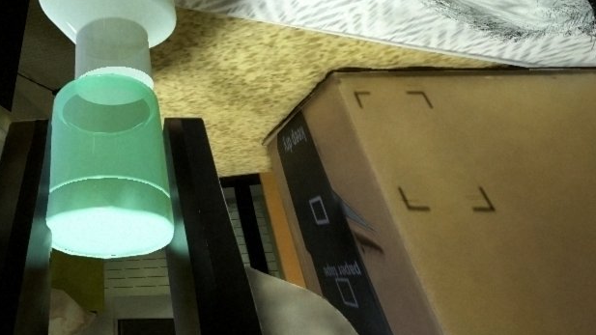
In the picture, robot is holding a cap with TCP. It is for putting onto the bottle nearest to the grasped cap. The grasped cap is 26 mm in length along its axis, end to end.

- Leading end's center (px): (106, 106)
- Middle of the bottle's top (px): (113, 87)
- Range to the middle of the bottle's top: 8.2 cm
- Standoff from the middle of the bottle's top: 4.4 mm
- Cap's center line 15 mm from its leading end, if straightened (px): (108, 179)
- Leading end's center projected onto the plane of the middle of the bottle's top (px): (105, 88)

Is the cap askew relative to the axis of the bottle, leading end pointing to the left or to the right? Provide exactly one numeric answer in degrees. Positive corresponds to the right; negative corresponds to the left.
0.7

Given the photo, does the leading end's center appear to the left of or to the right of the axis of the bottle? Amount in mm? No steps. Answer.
1.9 mm left

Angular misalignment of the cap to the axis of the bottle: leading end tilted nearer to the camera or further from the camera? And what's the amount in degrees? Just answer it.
9.6 degrees further

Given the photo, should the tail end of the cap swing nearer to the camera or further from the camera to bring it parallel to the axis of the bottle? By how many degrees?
9.6 degrees further
